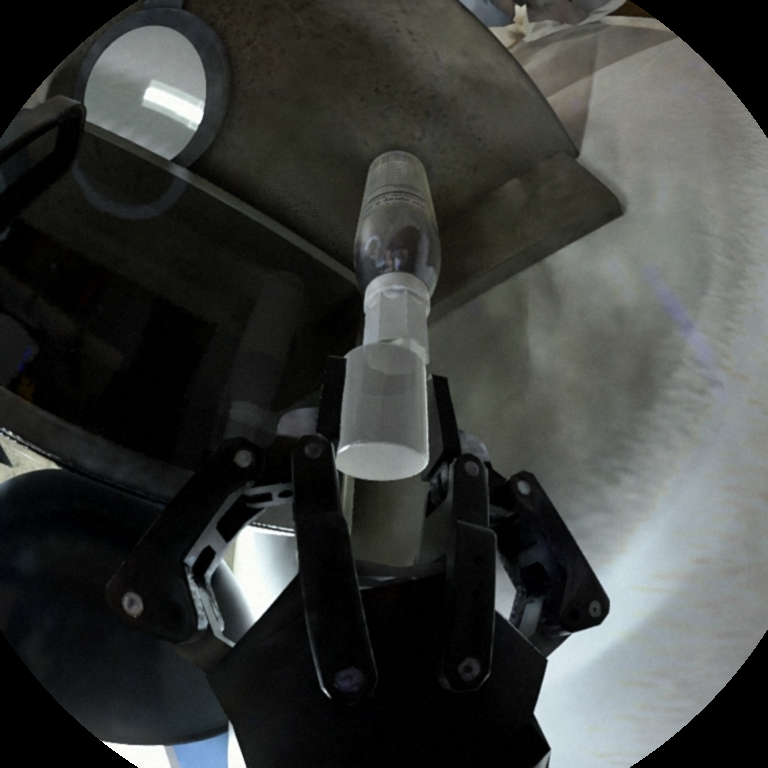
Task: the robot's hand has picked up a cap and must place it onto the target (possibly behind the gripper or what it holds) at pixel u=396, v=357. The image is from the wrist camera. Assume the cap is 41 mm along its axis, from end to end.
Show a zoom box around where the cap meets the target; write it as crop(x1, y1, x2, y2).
crop(280, 230, 520, 470)
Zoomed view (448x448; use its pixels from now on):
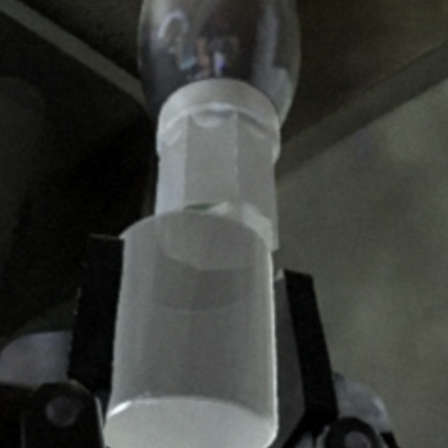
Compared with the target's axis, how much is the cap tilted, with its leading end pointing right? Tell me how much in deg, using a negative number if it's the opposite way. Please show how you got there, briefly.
Leading end at [191, 266]
30 mm back along its center line: [188, 386]
If it were straight, that would be at [186, 393]
The difference has a component of 2.0 px right
At about 5.11 px/mm, that's 2.0 / 5.11 = 0.4 mm
Its tail end leans asin(0.4 / 30) = 1° that way, so its leading end points left
=> -1
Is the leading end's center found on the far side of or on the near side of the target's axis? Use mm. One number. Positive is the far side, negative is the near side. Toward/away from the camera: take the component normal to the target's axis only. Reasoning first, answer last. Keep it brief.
Leading end at [191, 266], target at [217, 237]
Gap along the axis ≈ 9.2 mm
Pushed straight on, it lands at [192, 233]
Its miss has a component of 3.1 px to the near side
Scale that way ≈ 2.54 px/mm
Offset = 3.1 / 2.54 = 1.2 mm
=> -1.2
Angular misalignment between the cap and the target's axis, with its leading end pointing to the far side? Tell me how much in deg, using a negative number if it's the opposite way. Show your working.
If it were straight, the cap would be seen about 57° from end-on
It's seen about 50° from end-on
Its tail end leans 57 - 50 = 7° to the near side, so its leading end points to the far side
=> 7
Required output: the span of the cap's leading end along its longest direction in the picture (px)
160
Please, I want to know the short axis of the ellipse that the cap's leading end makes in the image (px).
103
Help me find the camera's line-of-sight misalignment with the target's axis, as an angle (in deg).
54
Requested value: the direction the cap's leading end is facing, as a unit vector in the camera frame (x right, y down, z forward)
[0.02, -0.79, 0.61]
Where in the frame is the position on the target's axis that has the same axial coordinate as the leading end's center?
[217, 270]
